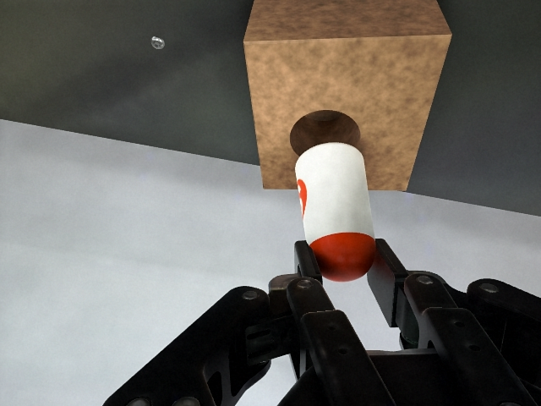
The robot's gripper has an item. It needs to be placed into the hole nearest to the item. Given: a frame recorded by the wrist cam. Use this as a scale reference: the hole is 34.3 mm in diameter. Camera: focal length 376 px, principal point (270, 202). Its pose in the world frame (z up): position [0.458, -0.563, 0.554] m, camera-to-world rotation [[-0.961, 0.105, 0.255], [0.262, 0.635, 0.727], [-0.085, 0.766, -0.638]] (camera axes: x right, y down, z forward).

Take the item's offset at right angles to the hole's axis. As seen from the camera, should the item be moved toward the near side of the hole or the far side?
near

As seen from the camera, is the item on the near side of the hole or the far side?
far

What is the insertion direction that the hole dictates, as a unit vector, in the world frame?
[0.00, 0.00, -1.00]

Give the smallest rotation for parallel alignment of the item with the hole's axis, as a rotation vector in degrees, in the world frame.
[10, 5, 0]

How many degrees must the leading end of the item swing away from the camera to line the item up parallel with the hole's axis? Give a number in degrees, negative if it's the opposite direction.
9.1

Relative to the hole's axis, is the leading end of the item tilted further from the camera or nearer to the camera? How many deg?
9.1 degrees nearer

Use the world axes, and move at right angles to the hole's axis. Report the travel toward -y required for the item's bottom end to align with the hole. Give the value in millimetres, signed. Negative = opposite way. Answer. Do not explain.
9.2

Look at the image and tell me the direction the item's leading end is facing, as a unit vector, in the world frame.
[0.08, -0.17, -0.98]

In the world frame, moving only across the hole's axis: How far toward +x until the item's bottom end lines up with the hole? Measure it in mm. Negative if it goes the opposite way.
0.4

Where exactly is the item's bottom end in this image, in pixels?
(328, 161)

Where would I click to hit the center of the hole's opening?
(324, 139)

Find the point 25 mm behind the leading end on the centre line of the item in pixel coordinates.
(334, 205)

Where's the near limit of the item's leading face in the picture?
(328, 140)

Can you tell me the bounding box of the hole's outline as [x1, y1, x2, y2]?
[289, 109, 360, 164]

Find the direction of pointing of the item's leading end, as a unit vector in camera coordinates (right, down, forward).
[-0.04, -0.85, 0.52]

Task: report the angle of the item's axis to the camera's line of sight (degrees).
53.2

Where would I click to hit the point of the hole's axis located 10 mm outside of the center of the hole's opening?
(324, 152)

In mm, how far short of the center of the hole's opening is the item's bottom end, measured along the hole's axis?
6.8 mm

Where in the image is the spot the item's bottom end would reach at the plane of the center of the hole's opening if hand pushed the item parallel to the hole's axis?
(328, 152)

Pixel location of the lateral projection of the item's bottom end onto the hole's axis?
(324, 148)
